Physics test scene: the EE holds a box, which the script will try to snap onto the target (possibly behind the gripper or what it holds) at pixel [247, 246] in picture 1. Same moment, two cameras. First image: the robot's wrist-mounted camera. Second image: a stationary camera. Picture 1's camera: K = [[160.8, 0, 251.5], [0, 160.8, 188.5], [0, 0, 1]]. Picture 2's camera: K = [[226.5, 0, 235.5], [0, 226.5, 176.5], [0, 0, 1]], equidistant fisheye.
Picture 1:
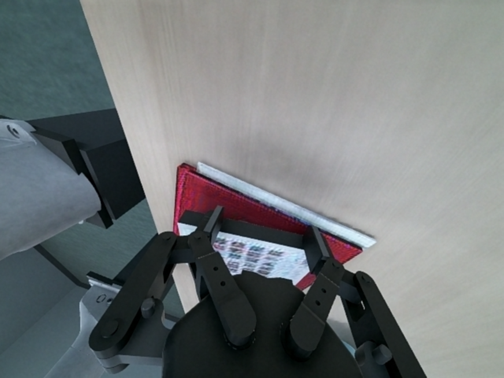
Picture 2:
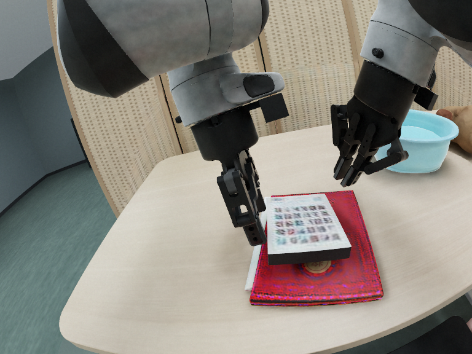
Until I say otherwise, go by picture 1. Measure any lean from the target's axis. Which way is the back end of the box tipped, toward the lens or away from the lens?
Away from the lens

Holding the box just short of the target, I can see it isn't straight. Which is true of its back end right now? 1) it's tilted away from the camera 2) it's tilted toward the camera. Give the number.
1

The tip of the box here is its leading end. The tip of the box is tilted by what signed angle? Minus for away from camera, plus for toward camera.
+6°

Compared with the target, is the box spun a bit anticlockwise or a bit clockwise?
anticlockwise

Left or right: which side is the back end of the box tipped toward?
Right

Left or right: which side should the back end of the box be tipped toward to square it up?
Left

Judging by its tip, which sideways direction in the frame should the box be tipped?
Right

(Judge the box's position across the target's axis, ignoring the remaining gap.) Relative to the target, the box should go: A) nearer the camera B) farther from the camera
B
